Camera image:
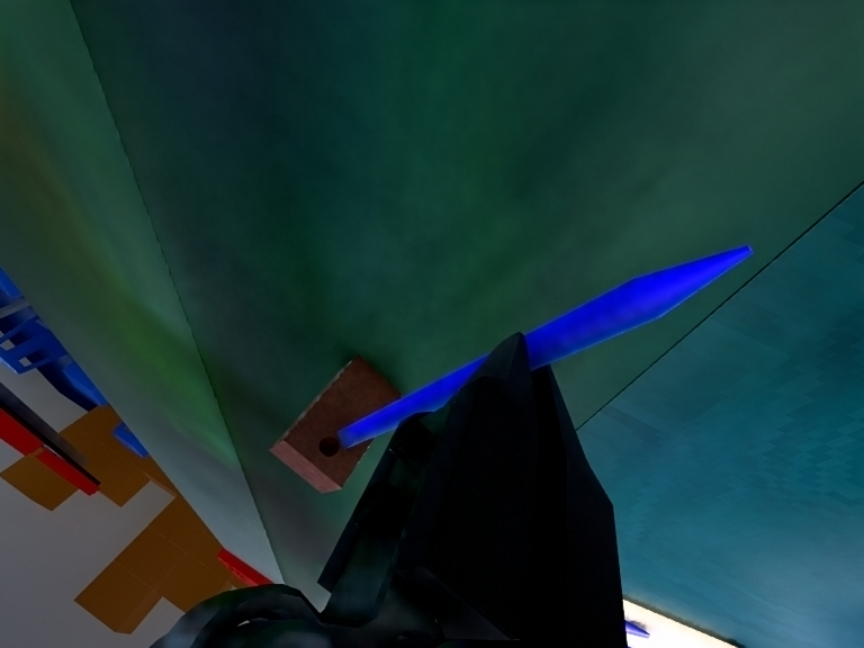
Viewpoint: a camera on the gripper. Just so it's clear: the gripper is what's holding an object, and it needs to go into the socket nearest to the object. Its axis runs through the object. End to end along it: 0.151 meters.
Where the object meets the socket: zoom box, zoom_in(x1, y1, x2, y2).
zoom_in(280, 370, 400, 490)
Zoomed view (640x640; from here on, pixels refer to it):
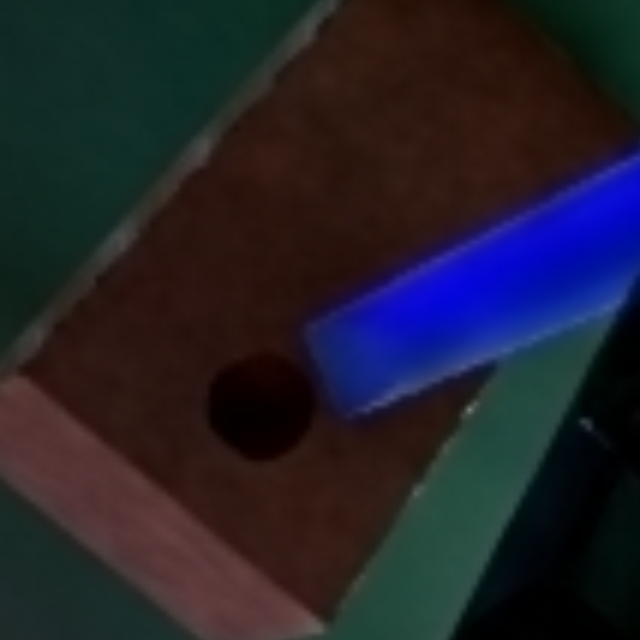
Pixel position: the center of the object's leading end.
(325, 373)
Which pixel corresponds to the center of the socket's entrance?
(261, 404)
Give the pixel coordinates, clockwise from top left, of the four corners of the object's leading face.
(298, 331), (311, 324), (352, 415), (340, 422)
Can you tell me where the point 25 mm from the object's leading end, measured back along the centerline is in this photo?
(462, 309)
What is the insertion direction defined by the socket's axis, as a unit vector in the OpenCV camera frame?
[-0.57, 0.43, 0.70]
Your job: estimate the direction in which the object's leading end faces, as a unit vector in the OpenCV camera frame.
[-0.59, 0.42, 0.69]
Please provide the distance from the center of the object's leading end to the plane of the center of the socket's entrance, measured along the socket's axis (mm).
8.7
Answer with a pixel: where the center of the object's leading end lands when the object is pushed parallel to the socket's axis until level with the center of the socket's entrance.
(286, 392)
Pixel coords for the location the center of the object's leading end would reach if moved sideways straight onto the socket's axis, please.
(300, 384)
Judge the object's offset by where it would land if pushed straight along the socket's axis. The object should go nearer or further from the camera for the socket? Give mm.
Nearer, 2.4 mm.
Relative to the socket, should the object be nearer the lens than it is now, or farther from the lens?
Nearer
